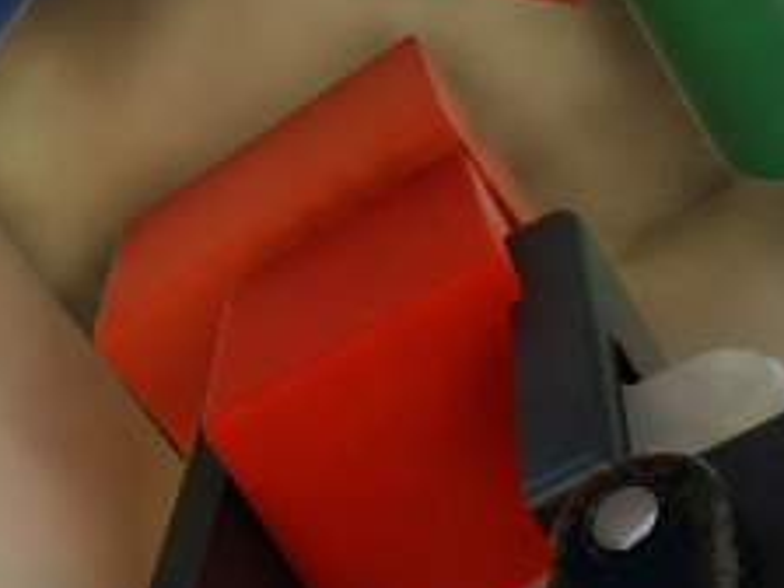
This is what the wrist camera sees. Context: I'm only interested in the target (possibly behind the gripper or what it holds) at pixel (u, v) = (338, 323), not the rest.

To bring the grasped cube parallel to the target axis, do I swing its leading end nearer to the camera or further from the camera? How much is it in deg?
nearer, 6 degrees

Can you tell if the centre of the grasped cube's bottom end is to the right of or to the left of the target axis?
right

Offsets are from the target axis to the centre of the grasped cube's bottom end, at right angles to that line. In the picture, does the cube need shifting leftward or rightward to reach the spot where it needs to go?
It needs shifting leftward.
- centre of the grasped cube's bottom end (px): (408,315)
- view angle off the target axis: 33 degrees
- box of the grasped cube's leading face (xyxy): [227, 142, 582, 482]

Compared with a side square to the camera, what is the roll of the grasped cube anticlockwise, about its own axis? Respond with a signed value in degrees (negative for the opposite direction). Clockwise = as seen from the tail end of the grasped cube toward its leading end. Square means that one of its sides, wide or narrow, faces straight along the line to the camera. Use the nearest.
22
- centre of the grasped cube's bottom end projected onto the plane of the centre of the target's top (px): (406,306)
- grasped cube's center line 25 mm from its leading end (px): (428,446)

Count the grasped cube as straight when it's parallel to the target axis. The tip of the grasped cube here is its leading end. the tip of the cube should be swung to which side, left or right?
left
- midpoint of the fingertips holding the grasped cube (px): (437,379)
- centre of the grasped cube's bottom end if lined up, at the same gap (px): (339,332)
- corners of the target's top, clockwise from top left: (86,346), (442,111), (576,301), (240,523)

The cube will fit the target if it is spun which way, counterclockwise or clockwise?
counterclockwise
